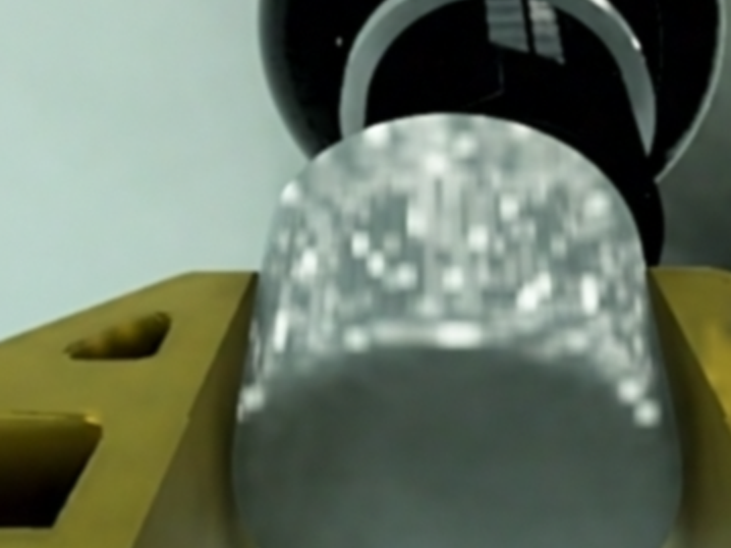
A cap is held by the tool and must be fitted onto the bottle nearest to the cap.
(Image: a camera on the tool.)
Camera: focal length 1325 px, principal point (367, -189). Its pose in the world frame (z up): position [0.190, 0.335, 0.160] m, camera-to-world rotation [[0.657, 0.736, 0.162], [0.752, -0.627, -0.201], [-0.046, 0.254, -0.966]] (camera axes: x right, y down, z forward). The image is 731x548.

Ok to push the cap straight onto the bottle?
No. Swing the cap's rear end 9° closer to the camera, pivoting on its leading end. Shift the cap 4.4 mm right. Then guide it straight on.

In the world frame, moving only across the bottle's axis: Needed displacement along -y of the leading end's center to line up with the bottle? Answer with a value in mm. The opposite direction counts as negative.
-3.7

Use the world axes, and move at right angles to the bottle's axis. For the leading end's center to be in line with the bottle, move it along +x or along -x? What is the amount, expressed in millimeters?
+x, 2.4 mm

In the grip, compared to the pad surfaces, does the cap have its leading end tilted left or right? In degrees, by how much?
0°

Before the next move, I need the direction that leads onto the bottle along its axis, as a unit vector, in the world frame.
[0.00, 0.00, -1.00]

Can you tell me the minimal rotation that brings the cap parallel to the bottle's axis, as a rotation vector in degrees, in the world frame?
[-6, -7, 0]
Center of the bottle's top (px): (508, 232)
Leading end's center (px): (450, 266)
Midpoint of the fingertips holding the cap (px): (451, 331)
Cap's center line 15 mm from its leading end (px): (454, 439)
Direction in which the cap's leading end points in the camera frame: [0.04, -0.41, 0.91]
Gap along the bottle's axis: 3.7 mm
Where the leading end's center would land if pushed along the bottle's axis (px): (449, 238)
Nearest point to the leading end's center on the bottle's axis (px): (511, 260)
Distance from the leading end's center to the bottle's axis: 4.4 mm
